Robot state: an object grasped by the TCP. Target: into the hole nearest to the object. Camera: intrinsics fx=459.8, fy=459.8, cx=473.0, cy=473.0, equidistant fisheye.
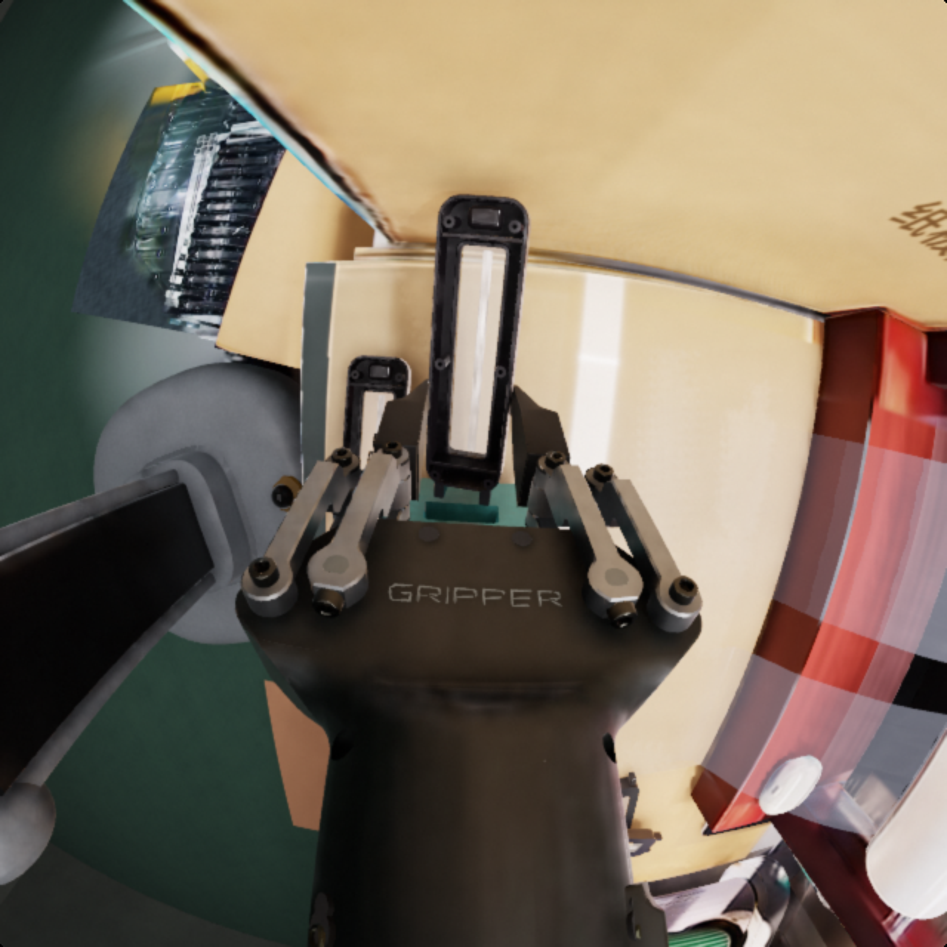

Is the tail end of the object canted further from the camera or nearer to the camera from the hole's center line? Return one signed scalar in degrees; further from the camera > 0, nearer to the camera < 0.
0
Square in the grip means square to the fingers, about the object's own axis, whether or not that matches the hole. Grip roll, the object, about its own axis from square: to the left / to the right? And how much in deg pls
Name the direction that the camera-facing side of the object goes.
12° left
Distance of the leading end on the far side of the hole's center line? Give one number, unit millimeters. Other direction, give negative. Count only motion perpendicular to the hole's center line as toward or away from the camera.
5.2
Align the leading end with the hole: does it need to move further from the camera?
no
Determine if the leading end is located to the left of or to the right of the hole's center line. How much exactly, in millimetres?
0.0 mm
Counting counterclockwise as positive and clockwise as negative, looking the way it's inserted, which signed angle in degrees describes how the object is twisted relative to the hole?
-11°
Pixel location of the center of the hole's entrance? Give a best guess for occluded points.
[461, 512]
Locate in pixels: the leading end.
[462, 497]
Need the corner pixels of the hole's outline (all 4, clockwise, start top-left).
[425, 501], [497, 505], [499, 524], [422, 519]
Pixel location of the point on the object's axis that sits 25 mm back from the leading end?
[466, 446]
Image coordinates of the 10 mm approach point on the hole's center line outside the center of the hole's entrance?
[462, 493]
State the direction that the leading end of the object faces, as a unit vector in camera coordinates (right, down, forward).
[-0.08, 0.86, 0.50]
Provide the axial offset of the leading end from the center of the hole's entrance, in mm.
4.5
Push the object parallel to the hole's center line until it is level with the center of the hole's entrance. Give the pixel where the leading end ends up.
[462, 505]
